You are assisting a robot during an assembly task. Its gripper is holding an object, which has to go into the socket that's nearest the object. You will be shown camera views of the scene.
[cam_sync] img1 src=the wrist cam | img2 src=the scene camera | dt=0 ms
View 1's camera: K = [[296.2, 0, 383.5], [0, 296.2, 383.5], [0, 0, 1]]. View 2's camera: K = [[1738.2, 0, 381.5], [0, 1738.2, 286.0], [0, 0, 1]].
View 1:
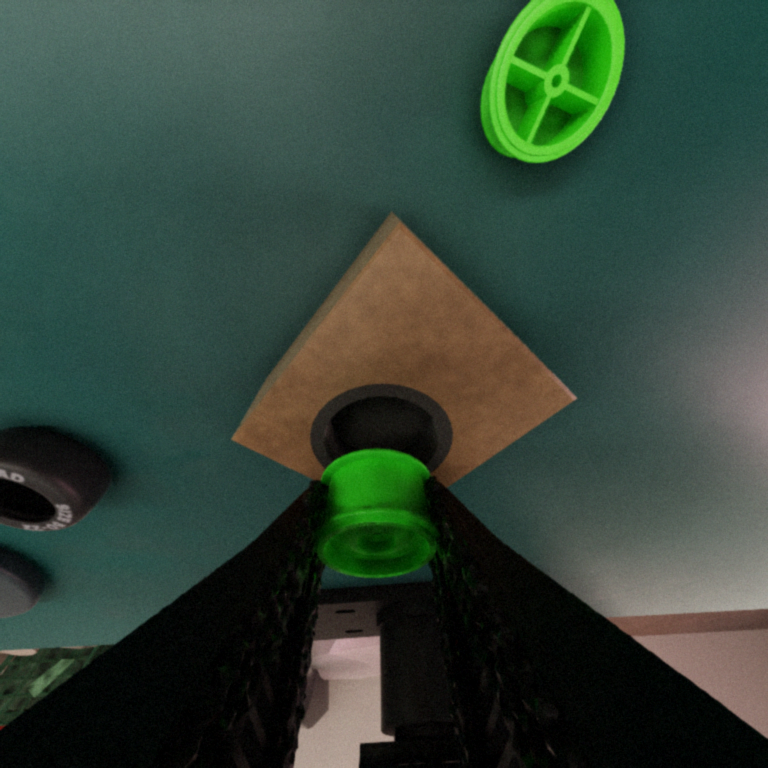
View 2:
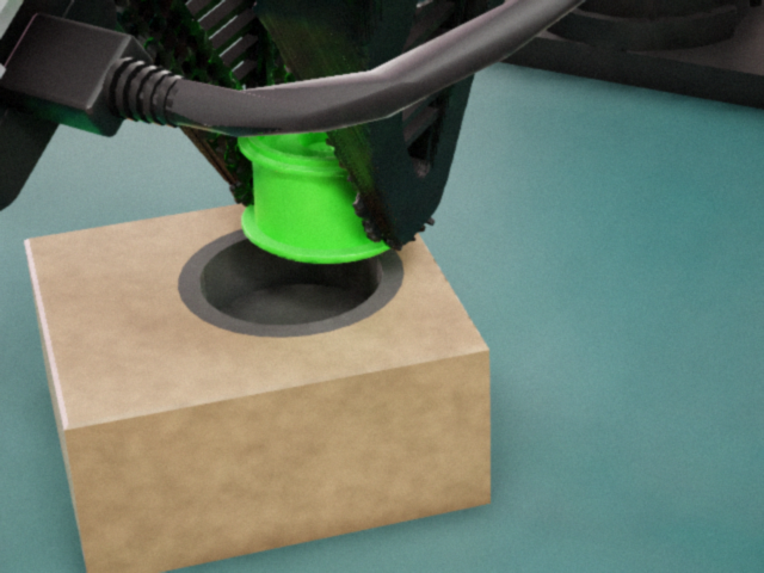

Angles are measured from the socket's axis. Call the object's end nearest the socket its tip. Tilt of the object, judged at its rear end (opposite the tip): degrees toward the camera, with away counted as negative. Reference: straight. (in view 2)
-2.6°

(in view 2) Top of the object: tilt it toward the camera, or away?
Toward

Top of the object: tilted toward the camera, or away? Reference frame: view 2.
Away

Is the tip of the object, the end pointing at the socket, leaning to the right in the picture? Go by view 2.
No

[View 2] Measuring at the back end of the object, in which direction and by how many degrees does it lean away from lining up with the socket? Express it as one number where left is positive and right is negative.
-1.9°

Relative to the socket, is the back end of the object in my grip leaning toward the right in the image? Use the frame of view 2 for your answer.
Yes

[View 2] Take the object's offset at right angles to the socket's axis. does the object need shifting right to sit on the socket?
no

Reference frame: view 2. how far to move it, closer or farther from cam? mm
closer, 7.3 mm

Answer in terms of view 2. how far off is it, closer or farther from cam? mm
farther, 7.3 mm

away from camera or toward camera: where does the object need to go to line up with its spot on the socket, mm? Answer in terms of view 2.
toward camera, 7.3 mm
